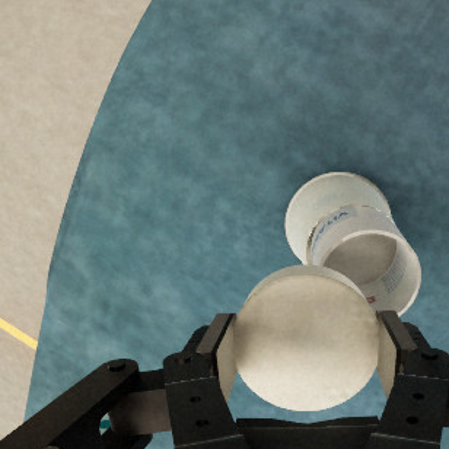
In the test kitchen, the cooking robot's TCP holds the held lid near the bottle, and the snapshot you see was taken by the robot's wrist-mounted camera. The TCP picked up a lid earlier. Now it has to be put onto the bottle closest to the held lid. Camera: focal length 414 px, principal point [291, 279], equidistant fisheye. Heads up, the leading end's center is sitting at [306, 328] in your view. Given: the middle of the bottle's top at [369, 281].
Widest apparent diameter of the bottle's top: 107 px
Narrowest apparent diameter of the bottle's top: 96 px
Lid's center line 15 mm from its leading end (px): [306, 344]
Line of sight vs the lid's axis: 22°
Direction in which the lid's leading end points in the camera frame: [0.03, -0.27, 0.96]
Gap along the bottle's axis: 24.6 mm
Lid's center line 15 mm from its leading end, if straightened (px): [307, 349]
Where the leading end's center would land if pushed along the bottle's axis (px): [304, 300]

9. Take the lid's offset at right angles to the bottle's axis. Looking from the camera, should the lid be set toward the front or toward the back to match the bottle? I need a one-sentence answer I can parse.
It should be set toward the front.

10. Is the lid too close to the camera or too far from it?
Too far

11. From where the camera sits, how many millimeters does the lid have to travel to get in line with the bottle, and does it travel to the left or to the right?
30.3 mm, to the right

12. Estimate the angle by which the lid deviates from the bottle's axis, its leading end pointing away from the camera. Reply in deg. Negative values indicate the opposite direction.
+9

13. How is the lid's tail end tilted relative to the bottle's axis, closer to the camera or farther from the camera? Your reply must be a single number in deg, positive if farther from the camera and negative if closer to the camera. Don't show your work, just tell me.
-9
